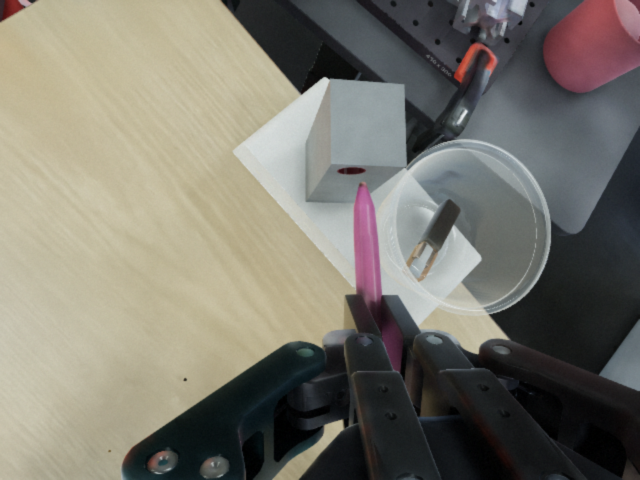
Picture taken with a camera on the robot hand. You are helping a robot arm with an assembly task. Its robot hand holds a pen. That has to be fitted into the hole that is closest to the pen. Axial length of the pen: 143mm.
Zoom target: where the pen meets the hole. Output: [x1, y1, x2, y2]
[280, 140, 420, 280]
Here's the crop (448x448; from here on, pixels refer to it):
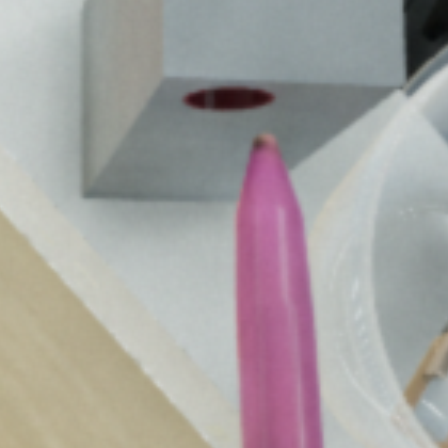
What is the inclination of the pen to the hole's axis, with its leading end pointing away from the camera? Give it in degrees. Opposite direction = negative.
15
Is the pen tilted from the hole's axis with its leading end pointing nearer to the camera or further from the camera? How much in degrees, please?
further, 15 degrees
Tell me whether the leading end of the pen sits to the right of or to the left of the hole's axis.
right
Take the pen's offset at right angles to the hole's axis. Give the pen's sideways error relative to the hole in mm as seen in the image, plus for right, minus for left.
+5.1 mm
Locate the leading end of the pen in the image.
[264, 135]
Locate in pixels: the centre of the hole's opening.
[228, 99]
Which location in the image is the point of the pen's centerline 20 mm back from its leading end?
[271, 260]
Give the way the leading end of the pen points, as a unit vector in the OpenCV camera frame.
[-0.01, -0.93, 0.36]
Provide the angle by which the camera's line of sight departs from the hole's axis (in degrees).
74 degrees
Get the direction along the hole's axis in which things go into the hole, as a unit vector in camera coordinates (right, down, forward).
[-0.01, -0.99, 0.11]
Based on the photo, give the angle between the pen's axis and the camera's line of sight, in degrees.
61 degrees
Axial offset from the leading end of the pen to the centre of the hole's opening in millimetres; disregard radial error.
5.7 mm
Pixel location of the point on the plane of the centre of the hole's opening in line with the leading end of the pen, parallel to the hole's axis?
[263, 98]
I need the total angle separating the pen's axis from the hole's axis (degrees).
15 degrees
